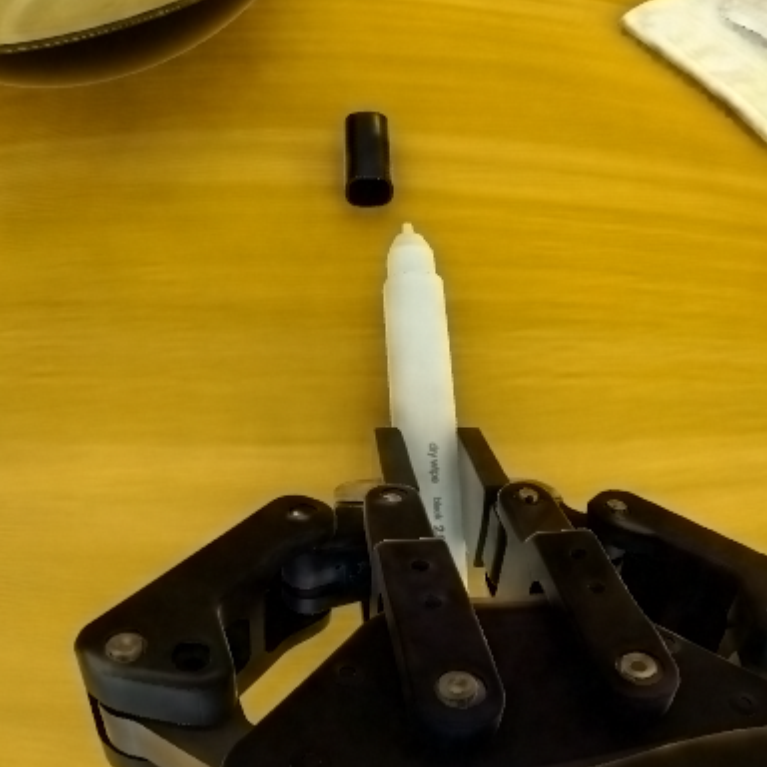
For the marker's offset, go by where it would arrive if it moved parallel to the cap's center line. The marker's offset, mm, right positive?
12.2 mm
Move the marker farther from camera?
Yes
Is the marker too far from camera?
No
